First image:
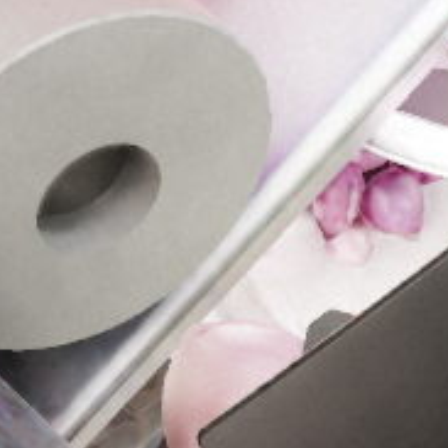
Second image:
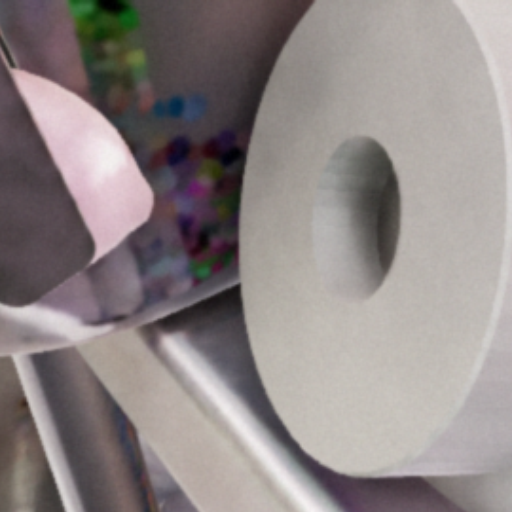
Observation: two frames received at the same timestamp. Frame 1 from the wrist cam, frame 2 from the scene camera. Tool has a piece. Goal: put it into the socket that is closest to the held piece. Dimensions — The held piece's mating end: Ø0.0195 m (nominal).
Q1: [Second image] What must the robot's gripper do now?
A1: Swing the piece's tail end 7° down in the image and 3° farther from the camera, pivoting on its leading end. Then push it straight in.
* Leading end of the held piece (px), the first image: (195, 331)
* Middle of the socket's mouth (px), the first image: (100, 201)
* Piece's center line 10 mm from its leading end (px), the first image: (231, 383)
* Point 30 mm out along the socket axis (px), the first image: (204, 341)
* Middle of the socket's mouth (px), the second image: (354, 220)
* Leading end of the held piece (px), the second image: (148, 205)
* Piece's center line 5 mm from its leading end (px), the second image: (109, 197)
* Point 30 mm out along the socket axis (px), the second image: (132, 204)
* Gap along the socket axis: 28 mm
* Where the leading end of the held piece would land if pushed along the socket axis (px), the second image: (352, 220)
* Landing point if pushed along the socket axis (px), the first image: (99, 203)
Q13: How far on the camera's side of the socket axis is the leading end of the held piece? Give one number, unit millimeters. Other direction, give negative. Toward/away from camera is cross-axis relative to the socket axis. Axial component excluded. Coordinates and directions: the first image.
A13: 0
